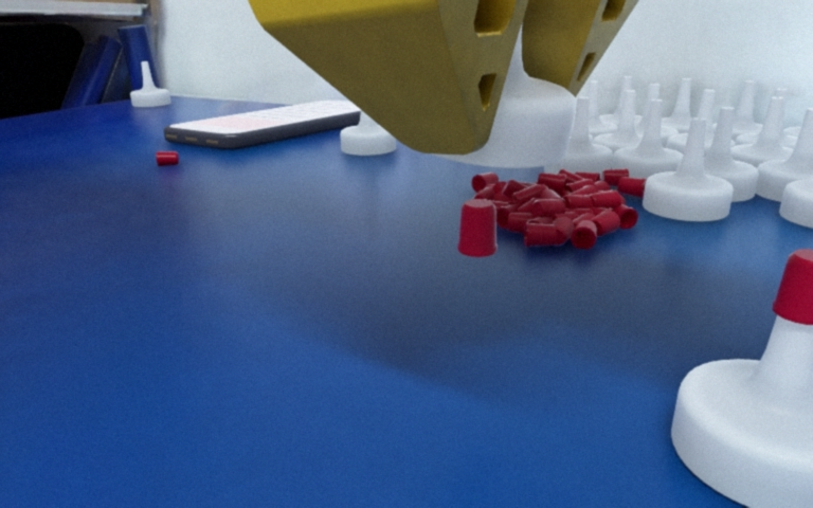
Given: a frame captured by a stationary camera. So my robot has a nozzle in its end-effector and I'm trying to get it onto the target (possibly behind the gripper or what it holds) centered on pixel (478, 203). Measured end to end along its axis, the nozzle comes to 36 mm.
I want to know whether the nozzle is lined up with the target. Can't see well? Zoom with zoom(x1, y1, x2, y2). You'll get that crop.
zoom(390, 50, 610, 270)
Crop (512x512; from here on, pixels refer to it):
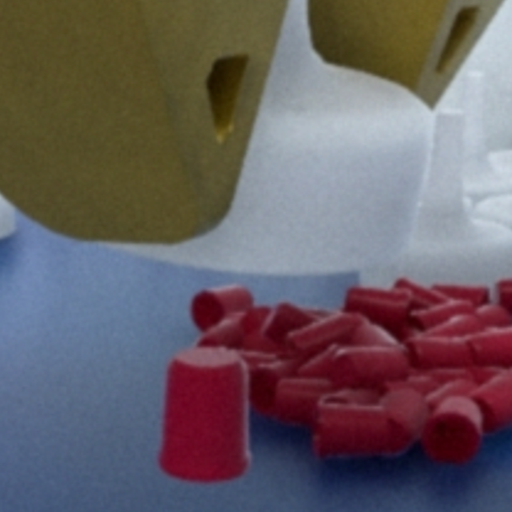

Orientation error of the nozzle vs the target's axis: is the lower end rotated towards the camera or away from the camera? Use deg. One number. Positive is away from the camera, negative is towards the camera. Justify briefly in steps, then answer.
If it were straight, the nozzle would be seen about 78° from end-on
It's seen about 74° from end-on
Its rear end leans 78 - 74 = 4° towards the camera, so its lower end points away from the camera
Answer: 4

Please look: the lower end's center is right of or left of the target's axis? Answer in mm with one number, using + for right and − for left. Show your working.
Lower end at [224, 214], target at [206, 356]
Gap along the axis ≈ 12.6 mm
Pushed straight on, it lands at [220, 353]
Its miss has a component of 13.1 px right
Scale that way ≈ 11.19 px/mm
Offset = 13.1 / 11.19 = 1.2 mm
Answer: 1.2

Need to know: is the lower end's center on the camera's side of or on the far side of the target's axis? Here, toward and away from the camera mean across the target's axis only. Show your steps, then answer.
Lower end at [224, 214], target at [206, 356]
Gap along the axis ≈ 12.6 mm
Pushed straight on, it lands at [220, 353]
Its miss has a component of 3.8 px away from the camera
Scale that way ≈ 3.35 px/mm
Offset = 3.8 / 3.35 = 1.1 mm
Answer: Far side

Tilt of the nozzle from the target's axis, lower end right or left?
Left

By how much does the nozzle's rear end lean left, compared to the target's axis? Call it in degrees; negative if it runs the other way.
-6
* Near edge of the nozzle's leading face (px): [222, 272]
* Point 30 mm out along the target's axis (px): [216, 5]
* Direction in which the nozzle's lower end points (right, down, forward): [-0.08, 0.89, 0.45]
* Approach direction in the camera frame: [0.02, 0.93, 0.38]
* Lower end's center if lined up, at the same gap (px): [210, 217]
